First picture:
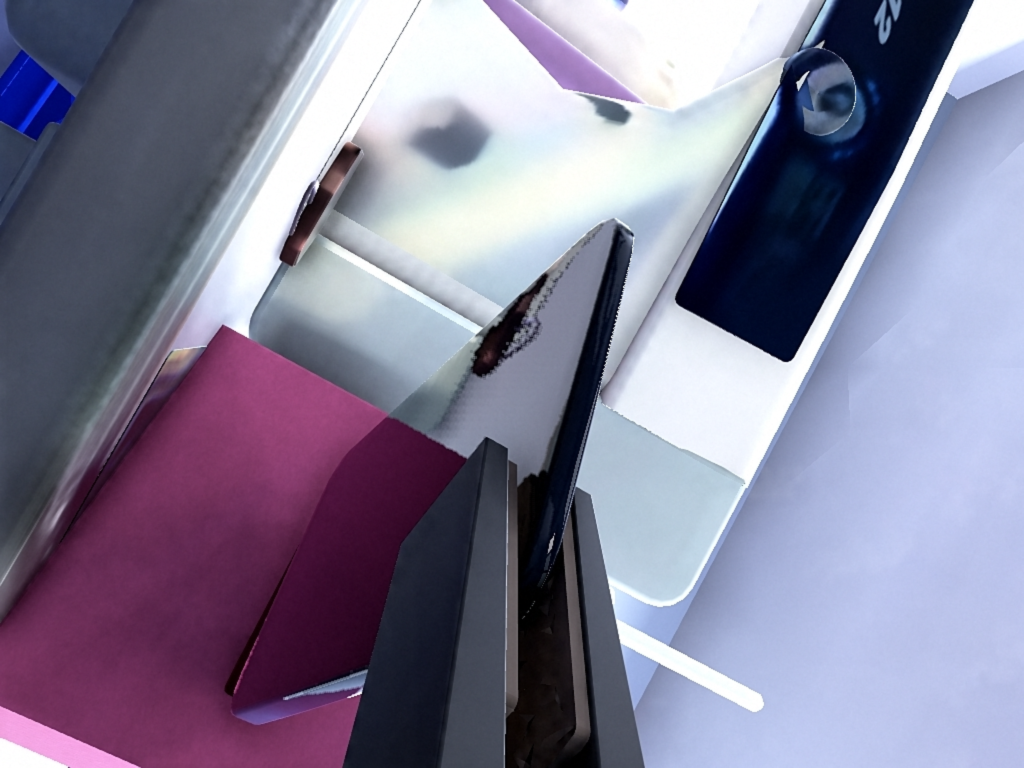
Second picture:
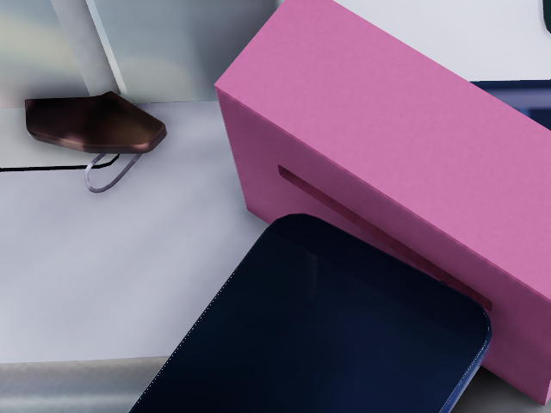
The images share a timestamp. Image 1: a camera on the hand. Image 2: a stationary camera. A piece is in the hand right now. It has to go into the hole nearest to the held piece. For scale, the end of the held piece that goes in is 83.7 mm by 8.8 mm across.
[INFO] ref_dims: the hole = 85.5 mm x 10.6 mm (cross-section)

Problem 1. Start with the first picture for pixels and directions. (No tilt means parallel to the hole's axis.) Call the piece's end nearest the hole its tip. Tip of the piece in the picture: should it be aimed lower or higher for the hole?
lower
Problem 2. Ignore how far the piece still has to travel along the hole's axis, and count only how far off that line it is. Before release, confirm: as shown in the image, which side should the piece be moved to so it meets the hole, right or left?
Right
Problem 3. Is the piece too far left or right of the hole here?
left
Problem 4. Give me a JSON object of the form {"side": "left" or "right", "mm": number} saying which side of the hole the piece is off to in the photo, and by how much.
{"side": "left", "mm": 3}
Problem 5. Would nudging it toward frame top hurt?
No
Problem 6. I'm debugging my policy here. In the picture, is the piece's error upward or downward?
Downward
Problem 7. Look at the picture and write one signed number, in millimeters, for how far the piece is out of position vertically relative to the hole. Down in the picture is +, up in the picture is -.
+7 mm
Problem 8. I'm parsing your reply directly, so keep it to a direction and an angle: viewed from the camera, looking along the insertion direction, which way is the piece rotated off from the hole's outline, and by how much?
counterclockwise 4°
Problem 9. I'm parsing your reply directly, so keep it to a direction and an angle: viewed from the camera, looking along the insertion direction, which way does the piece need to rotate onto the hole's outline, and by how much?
clockwise 4°
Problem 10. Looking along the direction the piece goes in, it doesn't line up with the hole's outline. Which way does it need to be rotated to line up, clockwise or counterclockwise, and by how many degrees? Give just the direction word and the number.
clockwise 4
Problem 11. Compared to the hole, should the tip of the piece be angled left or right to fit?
Right.
